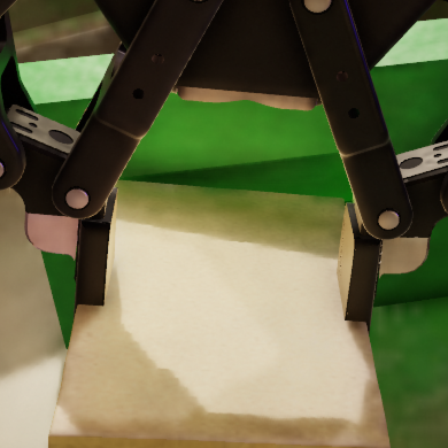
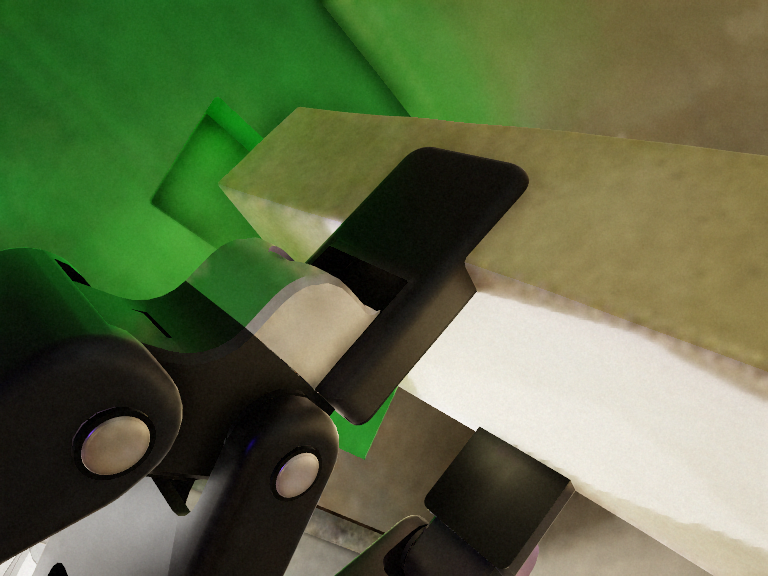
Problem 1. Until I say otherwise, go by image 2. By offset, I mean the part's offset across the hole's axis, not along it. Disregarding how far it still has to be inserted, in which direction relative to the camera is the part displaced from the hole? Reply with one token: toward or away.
away
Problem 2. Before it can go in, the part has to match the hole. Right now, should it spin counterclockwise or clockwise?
counterclockwise
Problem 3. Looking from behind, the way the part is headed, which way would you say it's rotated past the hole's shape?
Clockwise.
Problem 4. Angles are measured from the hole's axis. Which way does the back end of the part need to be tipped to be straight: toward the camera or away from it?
The back end needs to be tipped away from the camera.
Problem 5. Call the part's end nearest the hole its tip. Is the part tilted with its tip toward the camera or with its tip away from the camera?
It's tilted 2° with its tip away from the camera.
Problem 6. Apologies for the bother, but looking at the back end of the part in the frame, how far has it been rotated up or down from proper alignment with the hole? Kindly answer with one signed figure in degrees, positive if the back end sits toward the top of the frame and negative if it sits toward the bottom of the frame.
-8°
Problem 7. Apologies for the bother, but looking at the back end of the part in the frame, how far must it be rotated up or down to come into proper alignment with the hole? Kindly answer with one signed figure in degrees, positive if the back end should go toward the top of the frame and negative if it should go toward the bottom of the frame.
+8°
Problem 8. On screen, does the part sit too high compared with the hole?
No
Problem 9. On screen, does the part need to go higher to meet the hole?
Yes
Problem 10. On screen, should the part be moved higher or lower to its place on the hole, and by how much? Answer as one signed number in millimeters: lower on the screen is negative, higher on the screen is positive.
+2.2 mm
